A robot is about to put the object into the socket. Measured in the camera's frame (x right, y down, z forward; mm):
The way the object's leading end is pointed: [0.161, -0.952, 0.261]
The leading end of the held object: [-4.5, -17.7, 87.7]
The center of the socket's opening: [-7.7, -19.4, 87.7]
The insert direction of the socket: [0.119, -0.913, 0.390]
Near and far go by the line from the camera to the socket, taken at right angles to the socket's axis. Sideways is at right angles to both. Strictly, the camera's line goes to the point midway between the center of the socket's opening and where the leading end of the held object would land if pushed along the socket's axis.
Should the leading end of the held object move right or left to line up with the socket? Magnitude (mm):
3.4 mm left
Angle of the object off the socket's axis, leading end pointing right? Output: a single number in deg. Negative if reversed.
1
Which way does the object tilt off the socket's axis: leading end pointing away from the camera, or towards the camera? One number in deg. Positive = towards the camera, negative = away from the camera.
8
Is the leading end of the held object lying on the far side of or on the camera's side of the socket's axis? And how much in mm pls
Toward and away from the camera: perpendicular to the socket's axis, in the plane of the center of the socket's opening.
0.1 mm to the far side
